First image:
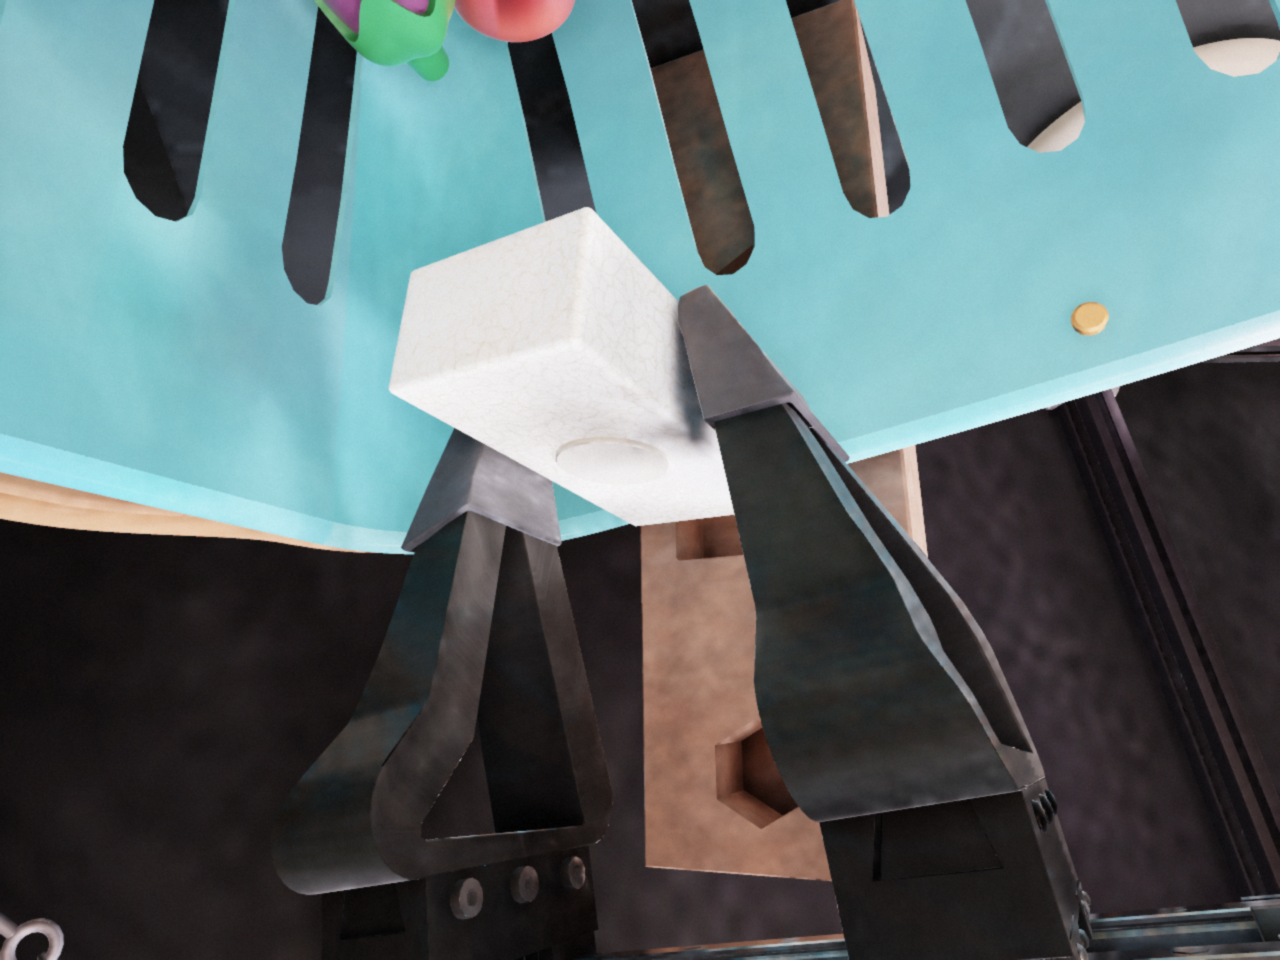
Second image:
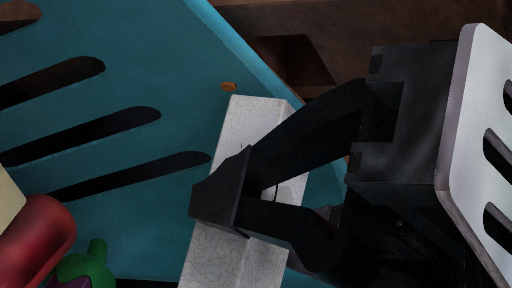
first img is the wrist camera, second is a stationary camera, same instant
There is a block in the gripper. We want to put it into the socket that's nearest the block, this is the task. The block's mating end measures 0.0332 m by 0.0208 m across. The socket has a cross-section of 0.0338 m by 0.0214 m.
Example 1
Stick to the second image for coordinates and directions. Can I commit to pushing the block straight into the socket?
No. Tilt the block's tail end 3° right and 9° to the near side, pivoting on its leading end. Shift the block 2.4 mm right and 3.0 mm to the near side. Then slide it straight in.

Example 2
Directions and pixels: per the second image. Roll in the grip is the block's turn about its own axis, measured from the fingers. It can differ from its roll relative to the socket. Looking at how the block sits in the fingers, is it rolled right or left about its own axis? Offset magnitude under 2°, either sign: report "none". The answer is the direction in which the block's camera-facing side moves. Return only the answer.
right

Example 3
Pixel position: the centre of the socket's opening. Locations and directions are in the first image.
(744, 507)

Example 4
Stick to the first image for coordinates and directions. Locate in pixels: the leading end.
(706, 471)

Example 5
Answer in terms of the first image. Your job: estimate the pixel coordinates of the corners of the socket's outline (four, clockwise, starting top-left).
(674, 471), (816, 452), (823, 547), (676, 560)

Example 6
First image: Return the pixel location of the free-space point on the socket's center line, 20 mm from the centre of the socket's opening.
(715, 487)

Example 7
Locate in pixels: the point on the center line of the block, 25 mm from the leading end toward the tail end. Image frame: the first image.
(644, 424)

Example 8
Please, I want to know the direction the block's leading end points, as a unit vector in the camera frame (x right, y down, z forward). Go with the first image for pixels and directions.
[0.51, 0.33, 0.79]

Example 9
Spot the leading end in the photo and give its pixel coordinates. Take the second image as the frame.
(276, 114)

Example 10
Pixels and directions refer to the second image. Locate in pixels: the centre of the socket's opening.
(294, 61)

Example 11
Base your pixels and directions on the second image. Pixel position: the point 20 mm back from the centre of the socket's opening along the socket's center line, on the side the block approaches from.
(283, 111)

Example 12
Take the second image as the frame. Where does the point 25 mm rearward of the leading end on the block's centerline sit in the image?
(258, 182)

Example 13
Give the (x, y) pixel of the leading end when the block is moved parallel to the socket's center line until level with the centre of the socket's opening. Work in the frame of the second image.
(286, 64)

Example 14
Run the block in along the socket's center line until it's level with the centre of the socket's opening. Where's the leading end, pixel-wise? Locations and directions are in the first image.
(737, 493)
